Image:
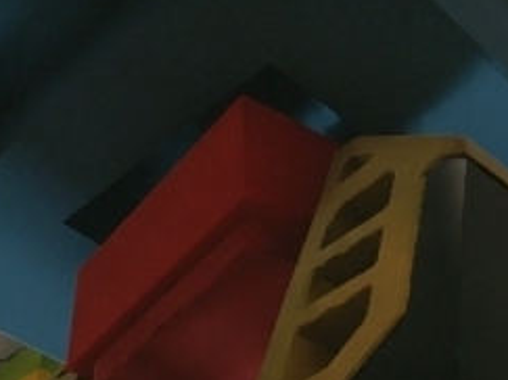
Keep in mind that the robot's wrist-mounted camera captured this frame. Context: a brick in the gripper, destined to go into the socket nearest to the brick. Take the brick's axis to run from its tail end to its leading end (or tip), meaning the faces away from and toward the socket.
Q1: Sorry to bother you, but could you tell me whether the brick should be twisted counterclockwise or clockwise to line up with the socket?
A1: Clockwise

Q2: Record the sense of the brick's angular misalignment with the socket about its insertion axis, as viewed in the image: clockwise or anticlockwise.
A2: anticlockwise

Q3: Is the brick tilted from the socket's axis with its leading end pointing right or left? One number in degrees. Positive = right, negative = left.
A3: -4

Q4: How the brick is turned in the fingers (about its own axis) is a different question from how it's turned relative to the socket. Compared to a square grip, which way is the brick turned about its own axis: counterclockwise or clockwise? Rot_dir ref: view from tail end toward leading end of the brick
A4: counterclockwise

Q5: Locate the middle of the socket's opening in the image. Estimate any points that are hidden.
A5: x=236, y=202

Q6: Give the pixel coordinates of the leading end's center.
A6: x=237, y=226

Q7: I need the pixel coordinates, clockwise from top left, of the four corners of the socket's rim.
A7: x=61, y=222, x=269, y=62, x=421, y=181, x=211, y=309

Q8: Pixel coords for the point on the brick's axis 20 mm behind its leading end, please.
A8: x=240, y=331

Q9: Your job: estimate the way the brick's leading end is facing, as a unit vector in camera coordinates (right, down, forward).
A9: [-0.07, -0.70, 0.71]

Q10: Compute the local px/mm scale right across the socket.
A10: 6.1

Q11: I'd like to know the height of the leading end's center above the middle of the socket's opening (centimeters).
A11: 0.54 cm

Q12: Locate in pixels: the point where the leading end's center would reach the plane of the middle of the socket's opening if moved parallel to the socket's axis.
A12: x=239, y=201

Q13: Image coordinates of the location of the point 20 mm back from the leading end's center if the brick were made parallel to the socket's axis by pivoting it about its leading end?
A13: x=229, y=331
